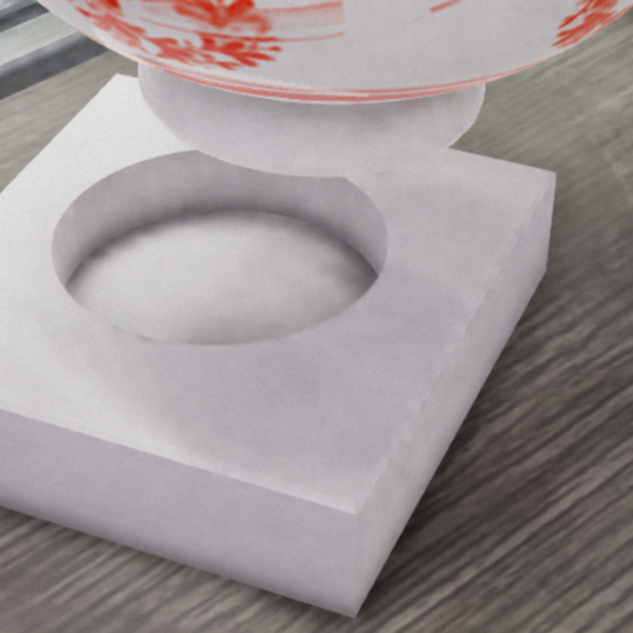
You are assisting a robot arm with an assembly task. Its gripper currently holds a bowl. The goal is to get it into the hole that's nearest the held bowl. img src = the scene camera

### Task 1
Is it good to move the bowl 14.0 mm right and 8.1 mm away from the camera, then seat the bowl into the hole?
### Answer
Not yet. That move goes the wrong way. Tilt the bowl's upper end 3 degrees left and 3 degrees toward the camera, pivoting on its bottom. Shift the bowl 14.0 mm left and 8.1 mm away from the camera. Then slide it straight in.
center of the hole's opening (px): (219, 239)
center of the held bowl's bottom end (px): (310, 94)
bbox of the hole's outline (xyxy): [51, 148, 388, 344]
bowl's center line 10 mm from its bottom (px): (314, 30)
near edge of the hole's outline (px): (218, 345)
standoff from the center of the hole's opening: 30.9 mm
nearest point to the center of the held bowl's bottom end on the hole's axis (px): (213, 67)
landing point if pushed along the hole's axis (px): (309, 268)
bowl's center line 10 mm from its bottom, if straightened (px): (310, 32)
